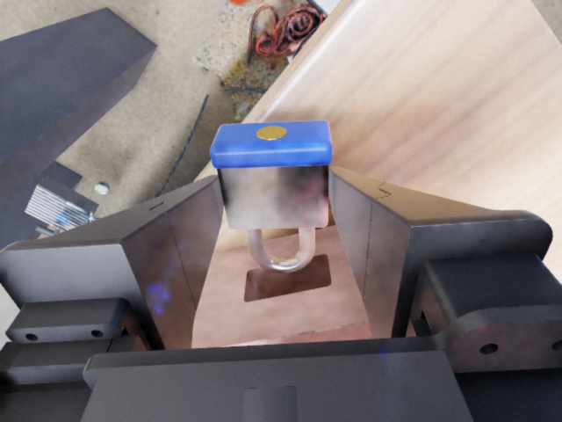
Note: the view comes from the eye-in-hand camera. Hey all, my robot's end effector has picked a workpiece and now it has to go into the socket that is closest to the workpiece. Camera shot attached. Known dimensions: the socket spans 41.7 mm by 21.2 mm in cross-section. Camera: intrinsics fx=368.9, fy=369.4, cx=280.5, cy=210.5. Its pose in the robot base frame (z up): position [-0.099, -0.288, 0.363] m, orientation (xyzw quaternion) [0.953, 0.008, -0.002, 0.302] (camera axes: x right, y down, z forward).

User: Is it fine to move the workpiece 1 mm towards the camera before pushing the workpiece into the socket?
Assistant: Not yet. Swing the workpiece's rear end 12° left and 6° away from the camera, pivoting on its leading end. Twist it 3° counterclockwise, as seen from its rear end. Then make that move, and push it straight in.
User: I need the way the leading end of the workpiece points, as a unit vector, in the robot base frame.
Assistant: [0.08, -1.00, -0.04]
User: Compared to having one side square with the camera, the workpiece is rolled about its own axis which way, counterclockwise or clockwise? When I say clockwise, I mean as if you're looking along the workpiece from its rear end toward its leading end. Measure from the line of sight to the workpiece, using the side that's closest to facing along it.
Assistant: clockwise
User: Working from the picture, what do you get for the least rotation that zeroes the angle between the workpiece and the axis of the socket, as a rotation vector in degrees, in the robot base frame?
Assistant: [-2, -1, 13]
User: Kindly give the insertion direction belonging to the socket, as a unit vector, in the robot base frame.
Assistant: [0.30, -0.96, 0.00]
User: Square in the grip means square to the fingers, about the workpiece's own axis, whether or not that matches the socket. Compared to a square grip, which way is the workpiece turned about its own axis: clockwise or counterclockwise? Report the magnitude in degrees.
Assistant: clockwise, 4°
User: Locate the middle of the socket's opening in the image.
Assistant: (286, 277)
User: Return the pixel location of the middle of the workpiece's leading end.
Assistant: (283, 270)
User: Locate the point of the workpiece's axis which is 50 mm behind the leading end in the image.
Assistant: (275, 181)
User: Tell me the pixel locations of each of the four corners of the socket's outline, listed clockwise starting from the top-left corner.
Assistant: (247, 270), (327, 253), (332, 285), (243, 303)
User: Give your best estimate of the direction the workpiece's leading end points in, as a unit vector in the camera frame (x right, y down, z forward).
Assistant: [0.07, 0.79, 0.61]
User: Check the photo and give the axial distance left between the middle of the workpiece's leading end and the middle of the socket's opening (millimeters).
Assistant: 4 mm
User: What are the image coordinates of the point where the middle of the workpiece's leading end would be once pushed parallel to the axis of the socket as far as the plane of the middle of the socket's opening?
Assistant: (286, 276)
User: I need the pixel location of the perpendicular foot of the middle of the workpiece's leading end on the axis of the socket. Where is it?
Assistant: (284, 271)
